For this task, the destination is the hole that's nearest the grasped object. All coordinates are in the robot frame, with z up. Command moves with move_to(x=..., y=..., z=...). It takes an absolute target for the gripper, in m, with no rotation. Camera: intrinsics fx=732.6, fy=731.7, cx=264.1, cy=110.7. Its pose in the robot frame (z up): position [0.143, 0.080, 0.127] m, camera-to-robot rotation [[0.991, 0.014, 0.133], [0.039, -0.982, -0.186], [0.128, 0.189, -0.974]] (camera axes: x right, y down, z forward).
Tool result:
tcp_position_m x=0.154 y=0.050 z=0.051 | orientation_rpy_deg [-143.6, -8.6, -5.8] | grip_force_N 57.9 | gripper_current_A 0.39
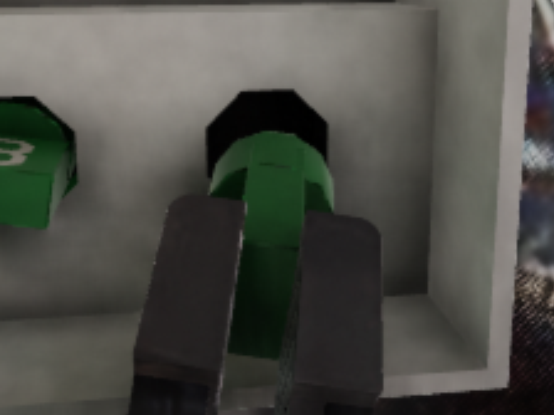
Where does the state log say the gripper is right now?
x=0.154 y=0.050 z=0.051
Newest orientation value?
[-143.6, -8.6, -5.8]
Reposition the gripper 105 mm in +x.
move_to(x=0.259, y=0.050, z=0.051)
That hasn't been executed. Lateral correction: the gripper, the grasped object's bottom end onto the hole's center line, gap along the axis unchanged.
move_to(x=0.154, y=0.053, z=0.051)
